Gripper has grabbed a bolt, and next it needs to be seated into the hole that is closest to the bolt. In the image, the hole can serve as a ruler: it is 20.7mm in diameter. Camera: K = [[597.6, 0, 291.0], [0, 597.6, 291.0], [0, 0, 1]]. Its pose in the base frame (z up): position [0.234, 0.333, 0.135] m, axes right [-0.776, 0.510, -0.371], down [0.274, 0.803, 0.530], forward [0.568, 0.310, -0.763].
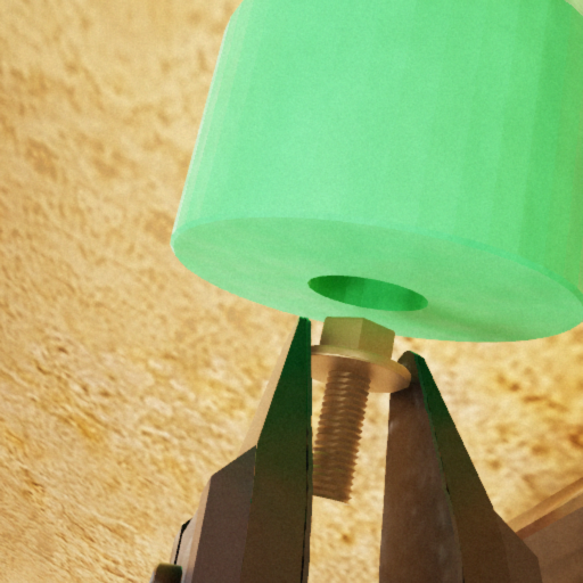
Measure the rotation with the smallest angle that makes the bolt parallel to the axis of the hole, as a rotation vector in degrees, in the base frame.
[-7, 5, -1]
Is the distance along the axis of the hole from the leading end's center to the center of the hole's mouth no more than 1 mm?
no
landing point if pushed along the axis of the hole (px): [364, 291]
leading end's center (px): [357, 329]
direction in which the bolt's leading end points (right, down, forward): [0.21, -0.90, 0.37]
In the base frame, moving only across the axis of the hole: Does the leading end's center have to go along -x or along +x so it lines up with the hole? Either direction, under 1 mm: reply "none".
none
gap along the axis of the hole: 6.6 mm
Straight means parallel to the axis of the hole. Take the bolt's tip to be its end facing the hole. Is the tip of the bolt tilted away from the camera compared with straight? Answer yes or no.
yes
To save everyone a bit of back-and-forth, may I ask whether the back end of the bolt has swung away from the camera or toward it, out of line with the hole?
Toward
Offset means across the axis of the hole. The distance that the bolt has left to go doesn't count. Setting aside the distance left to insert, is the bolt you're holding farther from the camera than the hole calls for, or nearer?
Nearer
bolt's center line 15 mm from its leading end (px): [341, 417]
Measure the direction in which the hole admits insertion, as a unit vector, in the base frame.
[-0.29, -0.60, -0.75]
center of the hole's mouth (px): [367, 294]
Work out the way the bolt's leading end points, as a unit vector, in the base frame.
[-0.20, -0.50, -0.84]
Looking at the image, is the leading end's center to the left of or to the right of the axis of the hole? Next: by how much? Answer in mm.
0.5 mm left
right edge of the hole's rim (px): [428, 305]
